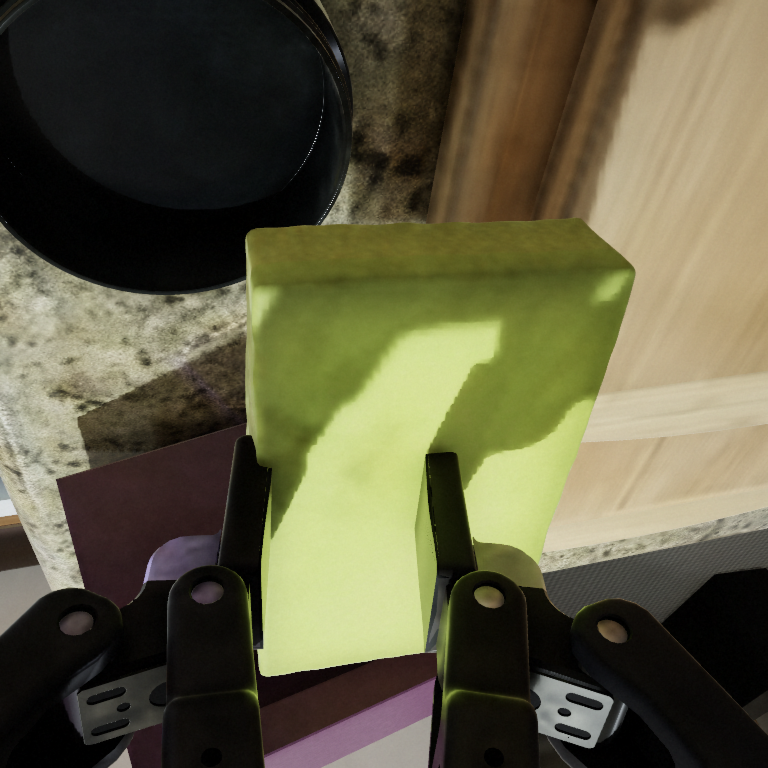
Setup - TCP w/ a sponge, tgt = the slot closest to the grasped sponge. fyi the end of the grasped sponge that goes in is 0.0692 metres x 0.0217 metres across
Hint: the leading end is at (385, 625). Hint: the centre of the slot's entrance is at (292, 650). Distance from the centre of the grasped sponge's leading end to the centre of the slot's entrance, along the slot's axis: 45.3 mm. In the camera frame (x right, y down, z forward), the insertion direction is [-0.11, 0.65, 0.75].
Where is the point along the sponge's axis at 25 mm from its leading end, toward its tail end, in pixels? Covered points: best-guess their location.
(394, 566)
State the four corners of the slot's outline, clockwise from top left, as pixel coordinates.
(163, 657), (378, 572), (414, 642), (189, 741)
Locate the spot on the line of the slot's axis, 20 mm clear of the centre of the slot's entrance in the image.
(293, 623)
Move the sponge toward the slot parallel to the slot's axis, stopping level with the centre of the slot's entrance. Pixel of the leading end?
(369, 687)
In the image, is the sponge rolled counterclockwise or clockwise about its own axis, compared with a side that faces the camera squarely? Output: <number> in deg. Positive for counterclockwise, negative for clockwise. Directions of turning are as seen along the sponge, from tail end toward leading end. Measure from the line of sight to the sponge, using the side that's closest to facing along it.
22
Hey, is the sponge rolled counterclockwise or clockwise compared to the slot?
clockwise
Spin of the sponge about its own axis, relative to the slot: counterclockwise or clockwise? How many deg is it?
13 degrees clockwise
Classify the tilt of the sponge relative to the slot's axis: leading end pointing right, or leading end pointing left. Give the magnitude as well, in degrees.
2 degrees right
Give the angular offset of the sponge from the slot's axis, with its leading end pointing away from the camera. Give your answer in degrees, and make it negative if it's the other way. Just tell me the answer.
-10
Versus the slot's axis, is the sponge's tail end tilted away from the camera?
yes
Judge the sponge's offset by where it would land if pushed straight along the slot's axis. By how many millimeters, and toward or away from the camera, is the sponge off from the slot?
8.2 mm toward the camera.
